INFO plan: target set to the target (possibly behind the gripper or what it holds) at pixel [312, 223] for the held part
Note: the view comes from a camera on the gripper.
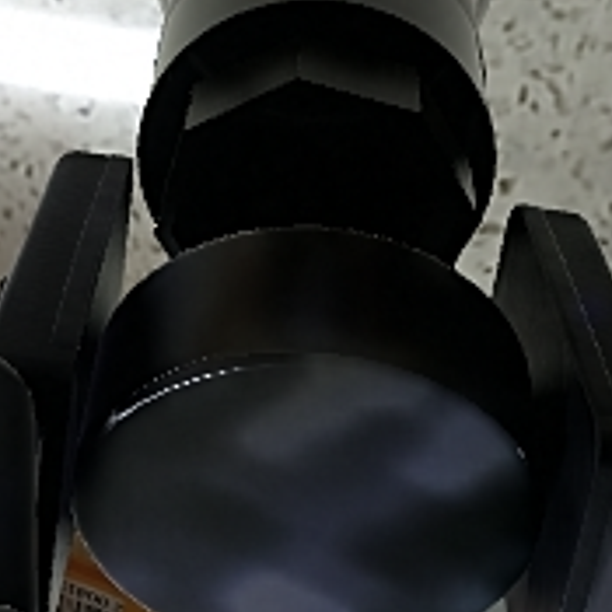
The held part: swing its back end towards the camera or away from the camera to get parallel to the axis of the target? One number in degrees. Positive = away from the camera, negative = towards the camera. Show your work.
If it were straight, the held part would be seen about 38° from end-on
It's seen about 47° from end-on
Its back end leans 47 - 38 = 9° away from the camera, so its leading end points towards the camera
Answer: -9

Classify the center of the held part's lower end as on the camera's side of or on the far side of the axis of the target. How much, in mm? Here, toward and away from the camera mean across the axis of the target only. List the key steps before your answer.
Leading end at [309, 384], target at [312, 223]
Gap along the axis ≈ 15.9 mm
Pushed straight on, it lands at [314, 266]
Its miss has a component of 43.2 px away from the camera
Scale that way ≈ 10.02 px/mm
Offset = 43.2 / 10.02 = 4.3 mm
Answer: 4.3 mm to the far side

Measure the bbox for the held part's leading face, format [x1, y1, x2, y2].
[95, 220, 528, 523]

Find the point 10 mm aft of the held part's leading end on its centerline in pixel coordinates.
[305, 493]

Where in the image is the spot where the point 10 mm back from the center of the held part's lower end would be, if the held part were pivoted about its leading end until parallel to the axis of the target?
[306, 477]
